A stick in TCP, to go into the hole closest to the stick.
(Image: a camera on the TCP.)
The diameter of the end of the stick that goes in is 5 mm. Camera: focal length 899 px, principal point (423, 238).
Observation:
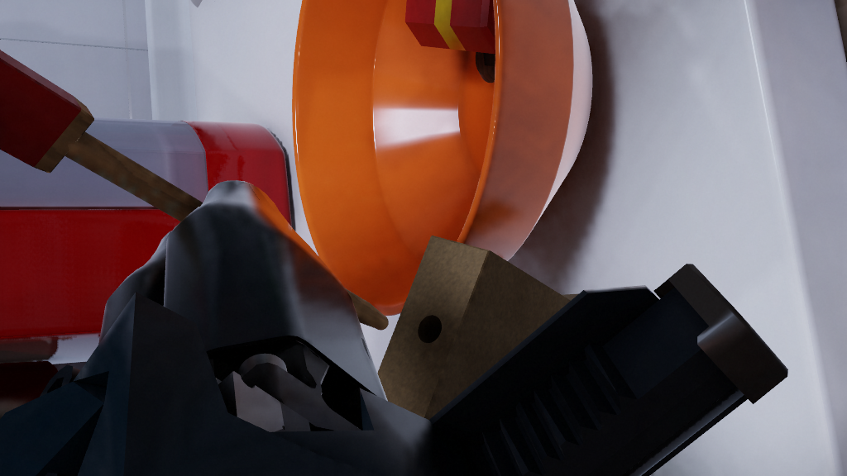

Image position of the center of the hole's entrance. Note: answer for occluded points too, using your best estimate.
(429, 329)

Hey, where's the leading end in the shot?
(385, 325)

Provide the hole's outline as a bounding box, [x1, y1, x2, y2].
[418, 315, 441, 343]

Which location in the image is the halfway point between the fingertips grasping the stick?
(215, 223)

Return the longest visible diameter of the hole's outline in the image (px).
29

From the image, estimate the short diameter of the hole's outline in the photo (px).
23

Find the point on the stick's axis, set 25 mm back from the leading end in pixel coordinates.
(317, 285)

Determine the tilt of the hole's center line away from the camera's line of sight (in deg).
38.4

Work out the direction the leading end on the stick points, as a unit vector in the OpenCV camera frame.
[0.54, 0.41, 0.73]

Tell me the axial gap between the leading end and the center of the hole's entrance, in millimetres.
17

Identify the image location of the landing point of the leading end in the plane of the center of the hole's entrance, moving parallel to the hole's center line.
(427, 342)

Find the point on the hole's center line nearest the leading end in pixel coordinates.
(388, 310)

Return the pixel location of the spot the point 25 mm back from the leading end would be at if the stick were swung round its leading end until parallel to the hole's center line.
(313, 294)

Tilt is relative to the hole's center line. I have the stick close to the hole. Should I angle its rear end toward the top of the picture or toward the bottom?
Bottom

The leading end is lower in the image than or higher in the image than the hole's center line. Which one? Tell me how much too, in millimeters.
3 mm lower

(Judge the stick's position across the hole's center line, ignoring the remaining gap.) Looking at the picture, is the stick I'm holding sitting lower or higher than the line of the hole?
lower

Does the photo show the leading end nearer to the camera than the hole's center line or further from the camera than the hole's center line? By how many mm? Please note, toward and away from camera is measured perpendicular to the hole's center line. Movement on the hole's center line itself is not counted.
1 mm nearer
